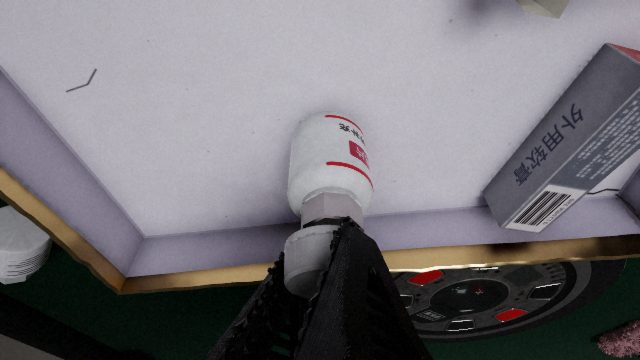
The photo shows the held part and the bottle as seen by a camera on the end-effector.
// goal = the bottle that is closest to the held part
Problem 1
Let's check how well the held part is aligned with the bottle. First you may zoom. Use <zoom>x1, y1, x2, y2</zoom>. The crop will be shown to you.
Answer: <zoom>210, 150, 360, 300</zoom>
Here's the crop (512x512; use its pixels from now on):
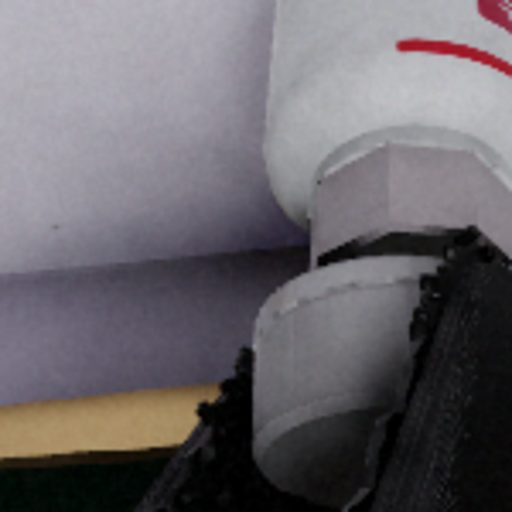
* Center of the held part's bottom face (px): [393, 326]
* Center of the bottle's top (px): [416, 291]
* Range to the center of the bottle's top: 12.3 cm
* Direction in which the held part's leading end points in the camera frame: [-0.02, -0.77, 0.64]
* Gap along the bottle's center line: 3.2 mm
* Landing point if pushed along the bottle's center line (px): [392, 301]

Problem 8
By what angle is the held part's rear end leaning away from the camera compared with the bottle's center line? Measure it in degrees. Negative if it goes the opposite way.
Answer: 5.9

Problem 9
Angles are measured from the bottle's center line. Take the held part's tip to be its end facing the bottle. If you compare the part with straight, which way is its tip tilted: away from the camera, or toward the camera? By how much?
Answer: Toward the camera, 5.9 degrees

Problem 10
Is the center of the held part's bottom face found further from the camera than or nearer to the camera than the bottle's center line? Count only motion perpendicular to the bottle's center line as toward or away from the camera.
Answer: Further

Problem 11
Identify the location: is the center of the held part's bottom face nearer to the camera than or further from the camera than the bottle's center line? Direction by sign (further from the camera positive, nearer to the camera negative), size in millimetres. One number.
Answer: 1.8

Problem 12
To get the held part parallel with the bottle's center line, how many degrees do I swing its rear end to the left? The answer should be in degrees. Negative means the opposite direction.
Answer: 0.7
